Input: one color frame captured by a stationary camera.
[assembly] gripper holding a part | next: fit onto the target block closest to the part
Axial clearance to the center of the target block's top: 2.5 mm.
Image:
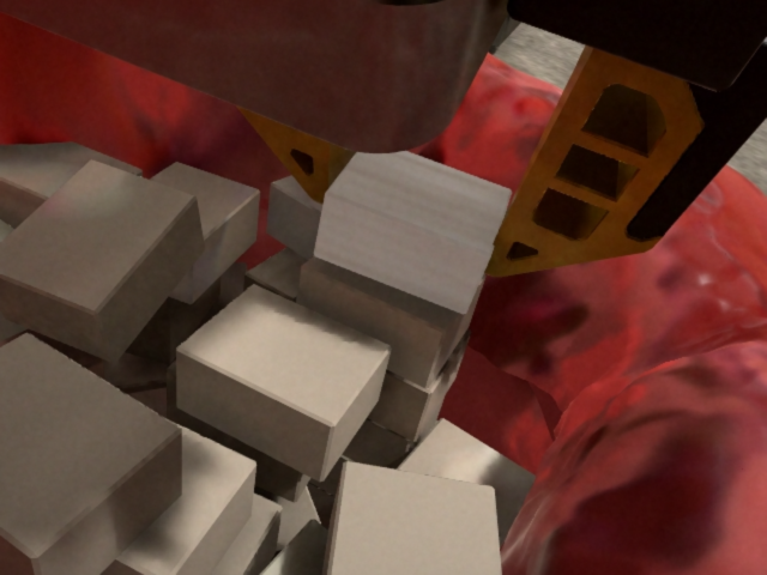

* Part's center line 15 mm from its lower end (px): (421, 199)
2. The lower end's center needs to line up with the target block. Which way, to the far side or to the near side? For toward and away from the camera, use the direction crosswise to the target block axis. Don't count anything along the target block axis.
Near side
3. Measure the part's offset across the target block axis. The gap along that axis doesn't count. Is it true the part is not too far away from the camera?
No
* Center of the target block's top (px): (397, 269)
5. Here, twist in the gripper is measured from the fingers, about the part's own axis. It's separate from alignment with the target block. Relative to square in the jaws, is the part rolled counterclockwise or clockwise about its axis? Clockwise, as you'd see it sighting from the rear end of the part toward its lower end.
Counterclockwise
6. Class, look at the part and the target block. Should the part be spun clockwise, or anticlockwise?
clockwise
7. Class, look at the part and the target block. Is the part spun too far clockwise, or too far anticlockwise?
anticlockwise
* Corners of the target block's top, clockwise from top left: (298, 264), (357, 217), (488, 272), (446, 332)
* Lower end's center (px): (405, 252)
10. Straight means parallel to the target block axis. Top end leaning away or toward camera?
toward
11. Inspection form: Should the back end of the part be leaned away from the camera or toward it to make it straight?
The back end should be leaned 6° away from the camera.
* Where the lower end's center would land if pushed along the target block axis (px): (403, 261)
